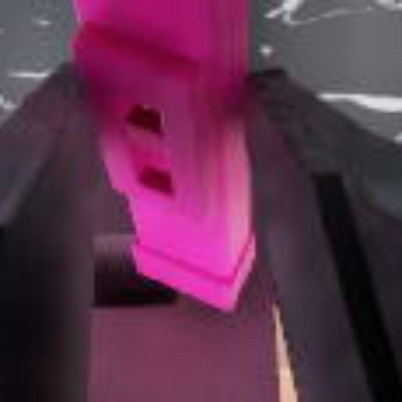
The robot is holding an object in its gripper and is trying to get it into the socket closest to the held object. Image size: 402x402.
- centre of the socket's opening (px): (120, 269)
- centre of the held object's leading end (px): (195, 264)
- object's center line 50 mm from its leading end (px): (183, 171)
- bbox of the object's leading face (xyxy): [135, 217, 256, 314]
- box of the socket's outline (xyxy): [60, 232, 177, 309]
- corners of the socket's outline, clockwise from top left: (66, 236), (177, 232), (177, 305), (60, 309)
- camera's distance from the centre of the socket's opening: 23.0 cm
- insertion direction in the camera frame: [0.10, 0.63, 0.77]
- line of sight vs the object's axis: 20°
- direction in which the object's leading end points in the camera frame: [0.07, 0.54, 0.84]
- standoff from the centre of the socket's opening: 7.7 mm
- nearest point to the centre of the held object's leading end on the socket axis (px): (115, 255)
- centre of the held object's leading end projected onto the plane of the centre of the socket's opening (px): (198, 278)
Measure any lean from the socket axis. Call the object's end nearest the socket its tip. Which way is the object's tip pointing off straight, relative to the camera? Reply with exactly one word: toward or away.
away
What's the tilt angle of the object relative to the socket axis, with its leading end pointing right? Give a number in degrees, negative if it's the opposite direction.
0
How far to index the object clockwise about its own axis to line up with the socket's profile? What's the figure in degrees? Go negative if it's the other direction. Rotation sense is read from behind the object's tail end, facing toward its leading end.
-25
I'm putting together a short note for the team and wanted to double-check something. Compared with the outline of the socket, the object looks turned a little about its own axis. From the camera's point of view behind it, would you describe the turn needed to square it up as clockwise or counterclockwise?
Counterclockwise
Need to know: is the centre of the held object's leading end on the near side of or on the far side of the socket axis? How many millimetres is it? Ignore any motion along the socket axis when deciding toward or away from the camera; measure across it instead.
near side, 7.5 mm
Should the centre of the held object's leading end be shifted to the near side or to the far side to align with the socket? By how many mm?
far side, 7.5 mm
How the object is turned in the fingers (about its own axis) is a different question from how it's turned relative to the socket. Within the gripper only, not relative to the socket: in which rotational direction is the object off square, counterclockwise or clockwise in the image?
Clockwise
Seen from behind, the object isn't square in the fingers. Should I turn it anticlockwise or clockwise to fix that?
anticlockwise
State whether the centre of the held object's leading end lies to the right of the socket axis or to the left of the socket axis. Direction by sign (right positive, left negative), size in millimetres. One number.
17.8
